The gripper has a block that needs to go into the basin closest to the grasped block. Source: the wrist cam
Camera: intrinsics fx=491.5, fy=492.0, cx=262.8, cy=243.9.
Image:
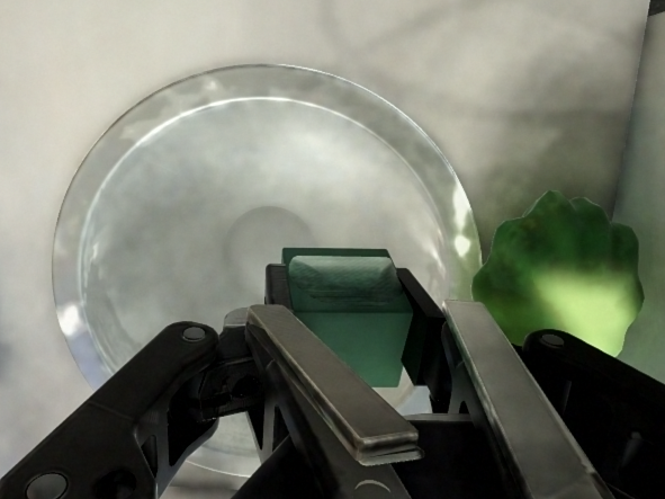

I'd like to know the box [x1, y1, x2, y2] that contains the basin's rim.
[79, 100, 450, 455]
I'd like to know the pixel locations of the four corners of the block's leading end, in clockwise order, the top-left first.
(281, 246), (387, 247), (375, 317), (277, 316)
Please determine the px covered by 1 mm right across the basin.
2.6
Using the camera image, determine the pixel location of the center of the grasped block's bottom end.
(330, 283)
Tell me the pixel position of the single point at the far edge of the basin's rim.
(262, 455)
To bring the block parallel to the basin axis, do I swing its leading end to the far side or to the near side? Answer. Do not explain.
far side
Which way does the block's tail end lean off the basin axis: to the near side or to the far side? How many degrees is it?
far side, 17.3°
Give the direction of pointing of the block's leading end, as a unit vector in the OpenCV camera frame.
[-0.02, -0.50, 0.86]
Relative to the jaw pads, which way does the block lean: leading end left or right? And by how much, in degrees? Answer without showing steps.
right, 0.4°
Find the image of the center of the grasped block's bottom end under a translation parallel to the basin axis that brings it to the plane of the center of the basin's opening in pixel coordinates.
(329, 277)
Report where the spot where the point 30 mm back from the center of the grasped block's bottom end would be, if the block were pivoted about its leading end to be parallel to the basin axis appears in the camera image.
(337, 313)
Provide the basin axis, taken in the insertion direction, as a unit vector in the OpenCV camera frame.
[0.07, -0.23, 0.97]
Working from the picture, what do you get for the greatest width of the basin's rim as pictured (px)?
372 px
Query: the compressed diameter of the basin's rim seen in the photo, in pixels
353 px
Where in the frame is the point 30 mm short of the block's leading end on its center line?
(344, 339)
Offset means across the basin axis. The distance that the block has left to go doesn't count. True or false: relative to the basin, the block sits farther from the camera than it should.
False
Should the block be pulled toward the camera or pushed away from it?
pushed
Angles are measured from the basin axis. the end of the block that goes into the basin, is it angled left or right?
left
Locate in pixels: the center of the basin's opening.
(260, 292)
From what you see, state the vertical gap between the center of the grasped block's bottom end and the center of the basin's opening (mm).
7.2 mm
